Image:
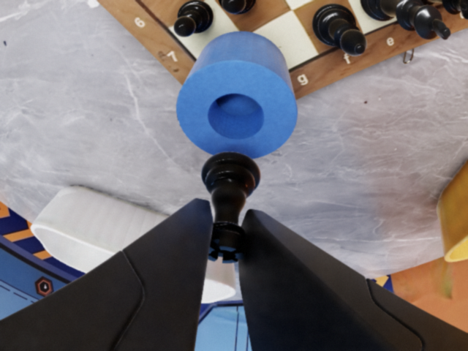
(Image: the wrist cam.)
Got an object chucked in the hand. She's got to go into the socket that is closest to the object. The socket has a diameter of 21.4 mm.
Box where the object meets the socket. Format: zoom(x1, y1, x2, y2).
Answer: zoom(90, 60, 370, 340)
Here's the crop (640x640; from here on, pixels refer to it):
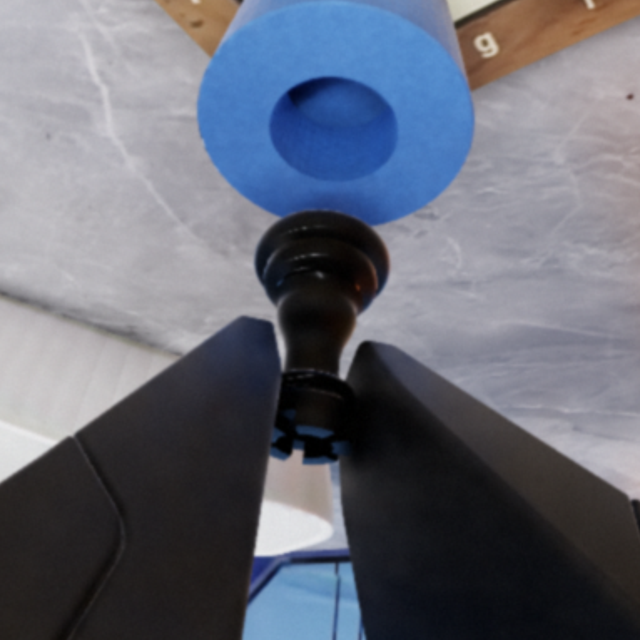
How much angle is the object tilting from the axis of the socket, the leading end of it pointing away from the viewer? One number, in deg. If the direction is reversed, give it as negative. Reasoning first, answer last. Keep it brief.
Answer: Leading end at [322, 256]
20 mm back along its center line: [310, 381]
If it were straight, that would be at [307, 384]
The difference has a component of 3.6 px toward the viewer
At about 4.01 px/mm, that's 3.6 / 4.01 = 0.9 mm
Its rear end leans asin(0.9 / 20) = 3° that way, so its leading end points away from the viewer
So: 3
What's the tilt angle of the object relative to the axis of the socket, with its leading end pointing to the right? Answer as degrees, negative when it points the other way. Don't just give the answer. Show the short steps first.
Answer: Leading end at [322, 256]
20 mm back along its center line: [310, 381]
If it were straight, that would be at [307, 384]
The difference has a component of 2.0 px to the right
At about 8.66 px/mm, that's 2.0 / 8.66 = 0.2 mm
Its rear end leans asin(0.2 / 20) = 1° that way, so its leading end points to the left
So: -1
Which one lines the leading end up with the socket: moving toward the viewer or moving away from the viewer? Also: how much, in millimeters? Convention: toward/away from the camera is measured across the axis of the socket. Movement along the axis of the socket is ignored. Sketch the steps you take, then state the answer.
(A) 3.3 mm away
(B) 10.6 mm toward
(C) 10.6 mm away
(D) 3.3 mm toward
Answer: Leading end at [322, 256], socket at [333, 132]
Gap along the axis ≈ 24.3 mm
Pushed straight in, it lands at [335, 148]
Its miss has a component of 15.7 px away from the viewer
Scale that way ≈ 4.76 px/mm
Offset = 15.7 / 4.76 = 3.3 mm
So: D
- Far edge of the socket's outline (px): [327, 181]
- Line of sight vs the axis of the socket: 36°
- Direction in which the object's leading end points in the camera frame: [0.07, -0.73, 0.68]
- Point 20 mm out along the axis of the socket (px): [322, 216]
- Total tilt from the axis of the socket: 3°
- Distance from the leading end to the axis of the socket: 3.4 mm
